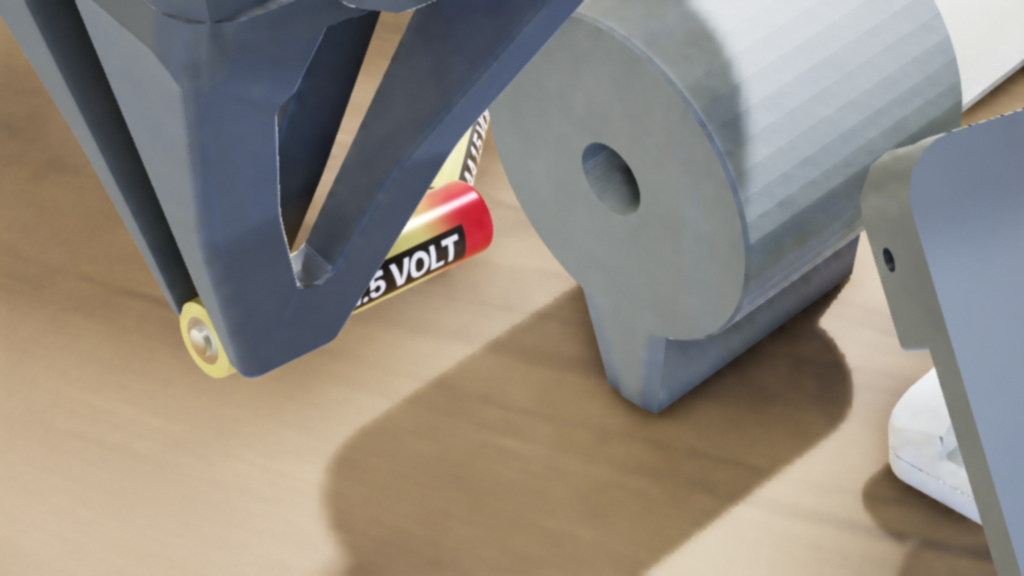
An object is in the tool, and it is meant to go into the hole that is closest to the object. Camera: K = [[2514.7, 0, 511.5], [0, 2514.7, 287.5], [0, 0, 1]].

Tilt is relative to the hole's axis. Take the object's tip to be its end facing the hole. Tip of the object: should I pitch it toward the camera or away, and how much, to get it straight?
Toward, 5°

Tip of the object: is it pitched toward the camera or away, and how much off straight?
Away, 5°

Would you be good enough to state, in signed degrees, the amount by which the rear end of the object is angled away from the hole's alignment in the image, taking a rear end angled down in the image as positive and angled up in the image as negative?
-6°

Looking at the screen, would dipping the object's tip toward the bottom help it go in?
No

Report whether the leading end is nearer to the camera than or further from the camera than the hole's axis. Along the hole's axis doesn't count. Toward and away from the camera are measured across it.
Nearer

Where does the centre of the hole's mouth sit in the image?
(610, 179)

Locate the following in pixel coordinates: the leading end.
(469, 215)

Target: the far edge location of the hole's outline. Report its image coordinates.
(592, 190)

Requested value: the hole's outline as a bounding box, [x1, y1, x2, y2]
[582, 142, 640, 216]

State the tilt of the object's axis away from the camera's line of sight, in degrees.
56

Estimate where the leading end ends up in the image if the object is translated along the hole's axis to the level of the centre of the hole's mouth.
(604, 130)

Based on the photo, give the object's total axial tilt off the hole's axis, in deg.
8
